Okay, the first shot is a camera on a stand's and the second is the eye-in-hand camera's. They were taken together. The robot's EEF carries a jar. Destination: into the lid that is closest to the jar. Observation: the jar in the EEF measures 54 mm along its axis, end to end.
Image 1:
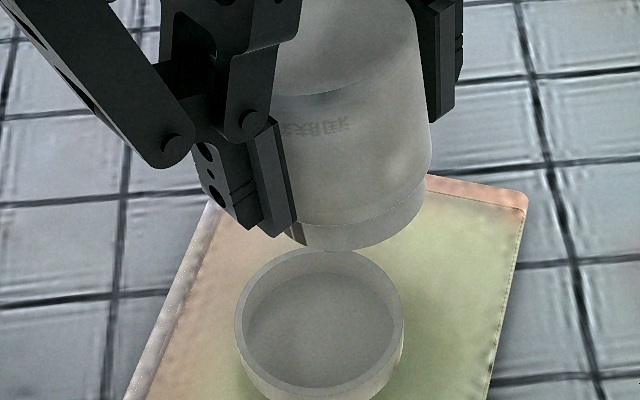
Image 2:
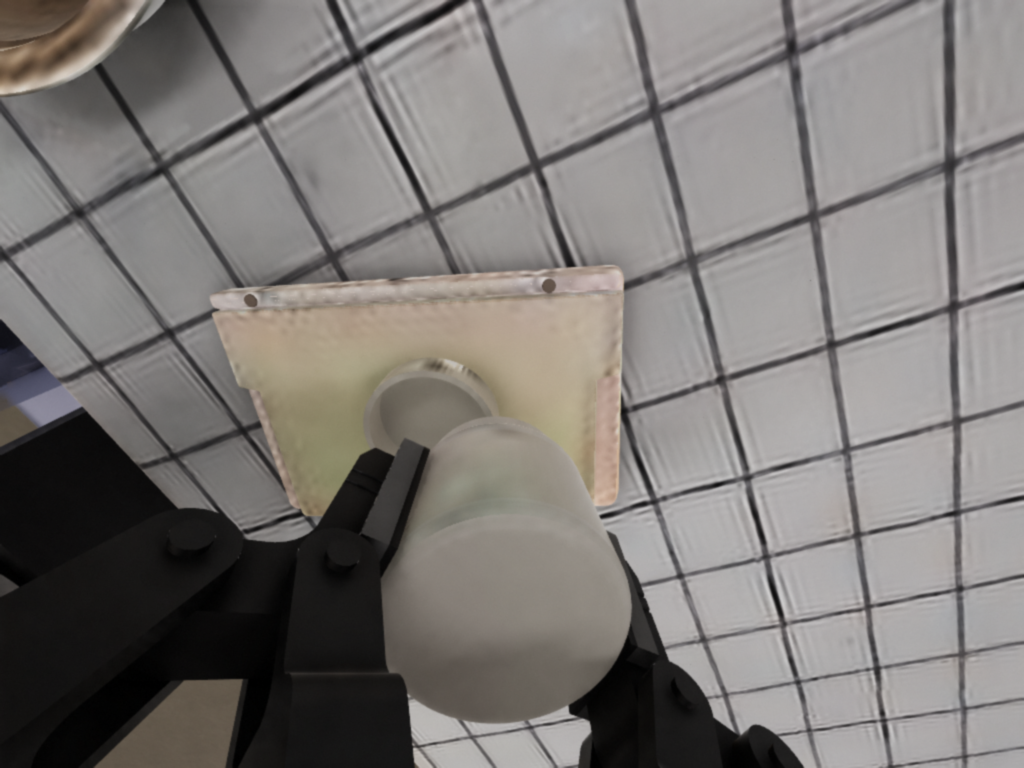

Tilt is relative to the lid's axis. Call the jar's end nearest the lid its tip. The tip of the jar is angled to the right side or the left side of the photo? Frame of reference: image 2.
It is angled to the left side.

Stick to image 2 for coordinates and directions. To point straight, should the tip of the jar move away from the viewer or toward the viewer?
toward

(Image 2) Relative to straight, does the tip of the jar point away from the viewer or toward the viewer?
away

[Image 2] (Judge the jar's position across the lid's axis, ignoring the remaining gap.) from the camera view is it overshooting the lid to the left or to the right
to the right

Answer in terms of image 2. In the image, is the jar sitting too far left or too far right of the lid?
Right
